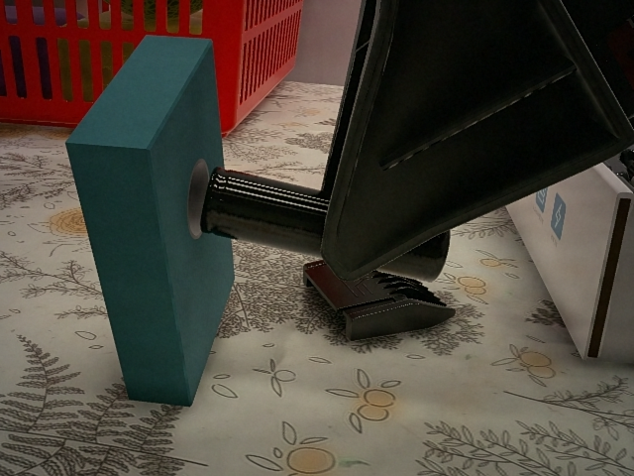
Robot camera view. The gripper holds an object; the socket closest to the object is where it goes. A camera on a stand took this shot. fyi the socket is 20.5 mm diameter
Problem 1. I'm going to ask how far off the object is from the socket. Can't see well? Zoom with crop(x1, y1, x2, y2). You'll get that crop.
crop(100, 80, 330, 310)
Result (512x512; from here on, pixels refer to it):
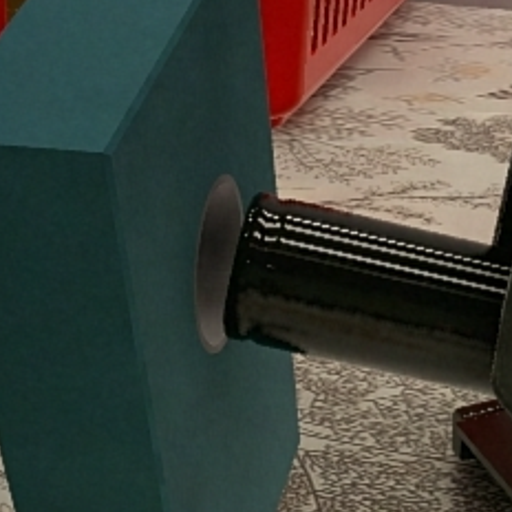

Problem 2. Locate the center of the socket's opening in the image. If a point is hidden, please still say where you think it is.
(220, 264)

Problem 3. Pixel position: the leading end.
(236, 263)

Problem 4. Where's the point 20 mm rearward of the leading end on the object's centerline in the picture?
(396, 299)

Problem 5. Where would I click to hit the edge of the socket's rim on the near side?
(197, 262)

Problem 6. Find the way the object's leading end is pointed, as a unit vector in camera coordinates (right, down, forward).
[-0.97, -0.22, -0.10]

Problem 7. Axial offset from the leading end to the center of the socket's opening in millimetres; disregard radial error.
3.9 mm

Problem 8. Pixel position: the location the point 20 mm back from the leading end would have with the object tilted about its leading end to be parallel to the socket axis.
(397, 277)

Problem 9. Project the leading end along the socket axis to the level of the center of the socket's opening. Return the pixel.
(205, 260)

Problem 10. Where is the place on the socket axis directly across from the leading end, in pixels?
(250, 267)

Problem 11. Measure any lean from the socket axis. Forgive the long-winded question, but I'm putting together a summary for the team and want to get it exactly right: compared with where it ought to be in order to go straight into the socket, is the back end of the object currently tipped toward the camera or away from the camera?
Away

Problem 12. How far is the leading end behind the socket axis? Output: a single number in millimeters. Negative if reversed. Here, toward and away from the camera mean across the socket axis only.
-6.8

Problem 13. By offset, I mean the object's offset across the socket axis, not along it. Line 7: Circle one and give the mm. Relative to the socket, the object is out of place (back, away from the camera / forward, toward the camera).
Forward, toward the camera, 6.8 mm

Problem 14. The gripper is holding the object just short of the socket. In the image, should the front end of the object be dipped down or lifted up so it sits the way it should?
down

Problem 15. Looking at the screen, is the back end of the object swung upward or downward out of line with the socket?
downward
